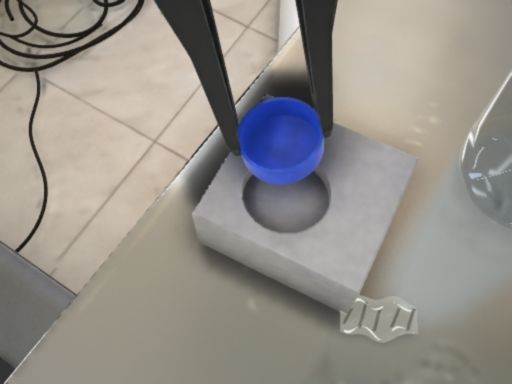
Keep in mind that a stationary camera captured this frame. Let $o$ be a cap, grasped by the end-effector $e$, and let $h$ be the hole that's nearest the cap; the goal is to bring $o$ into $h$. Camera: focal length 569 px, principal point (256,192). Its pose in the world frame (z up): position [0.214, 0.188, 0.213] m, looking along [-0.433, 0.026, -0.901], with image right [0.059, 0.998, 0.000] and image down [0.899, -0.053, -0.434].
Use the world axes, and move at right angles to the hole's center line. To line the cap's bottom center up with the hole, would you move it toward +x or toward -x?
+x

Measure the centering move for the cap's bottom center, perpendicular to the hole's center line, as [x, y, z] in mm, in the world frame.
[13.2, 0.5, 0.0]

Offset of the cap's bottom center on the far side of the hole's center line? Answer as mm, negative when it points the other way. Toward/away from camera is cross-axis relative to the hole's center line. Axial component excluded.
+12.9

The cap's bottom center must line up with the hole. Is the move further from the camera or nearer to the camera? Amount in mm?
nearer, 12.9 mm

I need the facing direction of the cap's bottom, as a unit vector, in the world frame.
[-0.01, 0.15, -0.99]

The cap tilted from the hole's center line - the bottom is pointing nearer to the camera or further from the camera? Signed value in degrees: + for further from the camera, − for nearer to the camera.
+2.0

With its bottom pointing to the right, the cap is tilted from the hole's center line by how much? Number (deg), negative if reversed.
+8.5

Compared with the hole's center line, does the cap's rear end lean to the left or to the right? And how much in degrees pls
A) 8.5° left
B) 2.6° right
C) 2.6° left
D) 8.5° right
A
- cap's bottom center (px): (283,149)
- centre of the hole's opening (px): (286,191)
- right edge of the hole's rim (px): (331,196)
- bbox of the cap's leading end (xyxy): [242, 114, 324, 186]
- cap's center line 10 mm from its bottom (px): (279,135)
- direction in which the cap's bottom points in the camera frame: [0.15, 0.41, 0.90]
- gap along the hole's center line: 7.7 mm
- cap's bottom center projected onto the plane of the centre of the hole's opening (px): (282,159)
